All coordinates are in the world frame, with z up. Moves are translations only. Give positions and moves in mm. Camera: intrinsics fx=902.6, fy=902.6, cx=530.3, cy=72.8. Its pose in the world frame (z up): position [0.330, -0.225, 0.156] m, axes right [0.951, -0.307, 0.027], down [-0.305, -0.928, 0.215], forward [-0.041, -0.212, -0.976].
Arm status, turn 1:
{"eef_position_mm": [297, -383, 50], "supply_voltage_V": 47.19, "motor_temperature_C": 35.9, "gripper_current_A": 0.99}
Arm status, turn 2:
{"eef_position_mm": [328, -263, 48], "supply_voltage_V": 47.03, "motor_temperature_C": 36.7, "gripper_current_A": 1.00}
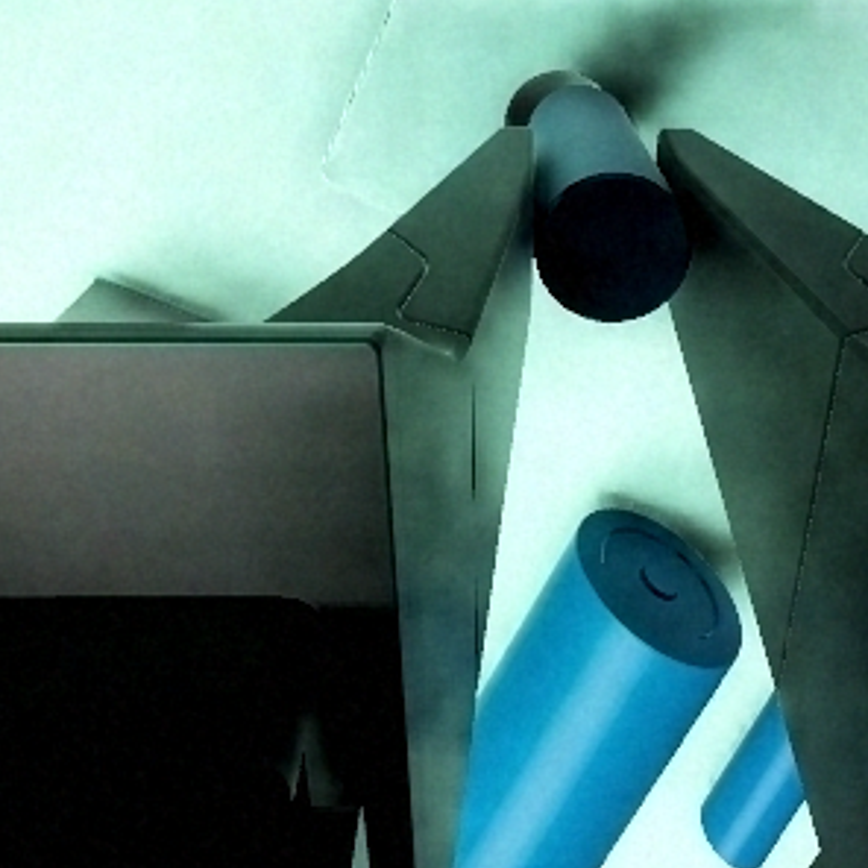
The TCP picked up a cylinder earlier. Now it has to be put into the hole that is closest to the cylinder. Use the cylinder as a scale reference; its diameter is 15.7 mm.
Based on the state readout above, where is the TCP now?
[328, -263, 48]
